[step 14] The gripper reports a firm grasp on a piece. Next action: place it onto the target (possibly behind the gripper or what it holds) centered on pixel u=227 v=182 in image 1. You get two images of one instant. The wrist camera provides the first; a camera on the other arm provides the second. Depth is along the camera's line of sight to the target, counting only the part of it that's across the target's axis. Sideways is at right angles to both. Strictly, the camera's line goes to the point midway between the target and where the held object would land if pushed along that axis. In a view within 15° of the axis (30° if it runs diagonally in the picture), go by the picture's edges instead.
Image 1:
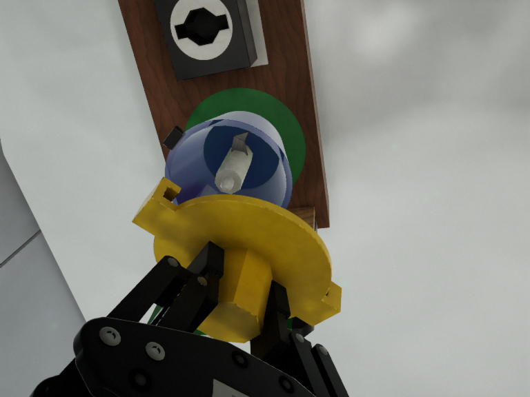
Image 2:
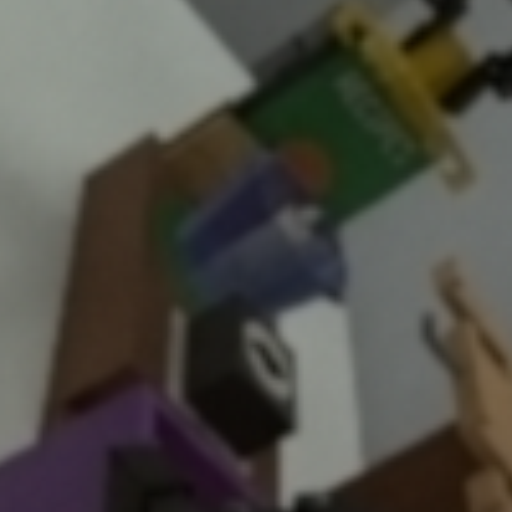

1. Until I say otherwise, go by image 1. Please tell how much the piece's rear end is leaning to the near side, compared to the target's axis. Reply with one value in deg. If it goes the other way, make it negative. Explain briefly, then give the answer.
If it were straight, the piece would be seen about 34° from end-on
It's seen about 49° from end-on
Its rear end leans 49 - 34 = 15° to the far side, so its leading end points to the near side
Answer: -15

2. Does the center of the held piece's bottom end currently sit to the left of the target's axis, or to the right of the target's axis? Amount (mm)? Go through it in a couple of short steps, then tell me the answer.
Leading end at (246, 245), target at (227, 182)
Gap along the axis ≈ 55.9 mm
Pushed straight on, it lands at (263, 187)
Its miss has a component of 35.6 px right
Scale that way ≈ 1.93 px/mm
Offset = 35.6 / 1.93 = 18.4 mm
Answer: 18.4 mm right
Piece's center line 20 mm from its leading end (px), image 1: (235, 285)
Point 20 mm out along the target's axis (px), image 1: (219, 199)
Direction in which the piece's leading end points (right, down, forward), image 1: [0.17, -0.65, 0.74]
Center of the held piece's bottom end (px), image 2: (391, 106)
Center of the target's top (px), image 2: (304, 219)
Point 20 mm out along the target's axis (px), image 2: (344, 193)
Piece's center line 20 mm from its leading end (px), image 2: (432, 76)
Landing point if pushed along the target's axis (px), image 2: (278, 182)
